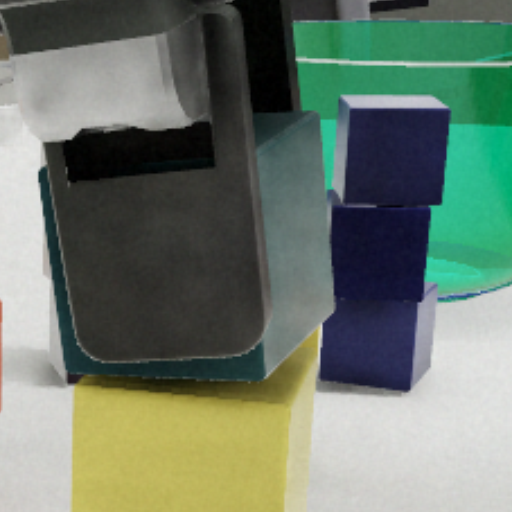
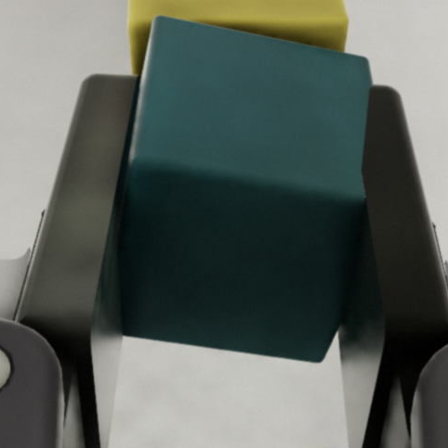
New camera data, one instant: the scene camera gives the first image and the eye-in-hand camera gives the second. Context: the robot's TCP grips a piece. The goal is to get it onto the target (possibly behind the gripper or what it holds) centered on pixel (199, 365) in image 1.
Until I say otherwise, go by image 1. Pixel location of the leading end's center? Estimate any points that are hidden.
[201, 343]
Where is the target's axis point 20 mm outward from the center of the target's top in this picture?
[206, 204]
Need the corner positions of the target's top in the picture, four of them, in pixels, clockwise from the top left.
[121, 329], [319, 346], [291, 406], [69, 385]
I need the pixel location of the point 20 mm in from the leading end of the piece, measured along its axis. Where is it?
[184, 184]
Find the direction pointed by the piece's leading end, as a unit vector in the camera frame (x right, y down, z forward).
[0.16, 0.93, 0.34]
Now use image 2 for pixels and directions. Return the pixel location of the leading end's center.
[239, 118]
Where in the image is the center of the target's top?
[237, 101]
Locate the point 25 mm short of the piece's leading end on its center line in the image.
[237, 271]
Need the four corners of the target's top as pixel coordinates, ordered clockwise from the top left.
[125, 23], [352, 19], [330, 166], [138, 172]
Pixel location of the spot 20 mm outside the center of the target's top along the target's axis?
[249, 230]
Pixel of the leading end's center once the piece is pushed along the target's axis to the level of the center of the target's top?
[238, 102]
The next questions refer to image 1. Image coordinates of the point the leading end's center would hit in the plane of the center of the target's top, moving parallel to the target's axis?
[200, 365]
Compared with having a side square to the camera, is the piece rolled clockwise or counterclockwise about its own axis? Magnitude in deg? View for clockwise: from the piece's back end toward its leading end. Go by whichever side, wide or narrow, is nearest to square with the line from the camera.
Clockwise, 25°
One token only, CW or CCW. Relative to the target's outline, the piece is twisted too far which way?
CW
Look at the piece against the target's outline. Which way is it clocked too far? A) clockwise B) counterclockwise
A
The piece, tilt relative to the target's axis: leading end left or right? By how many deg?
Right, 8°
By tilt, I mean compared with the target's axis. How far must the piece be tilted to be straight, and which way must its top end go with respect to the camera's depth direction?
3 degrees, top end away from the camera
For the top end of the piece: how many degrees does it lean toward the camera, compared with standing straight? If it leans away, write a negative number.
+3°
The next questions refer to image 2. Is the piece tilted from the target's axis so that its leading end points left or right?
Right
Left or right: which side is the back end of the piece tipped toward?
Left
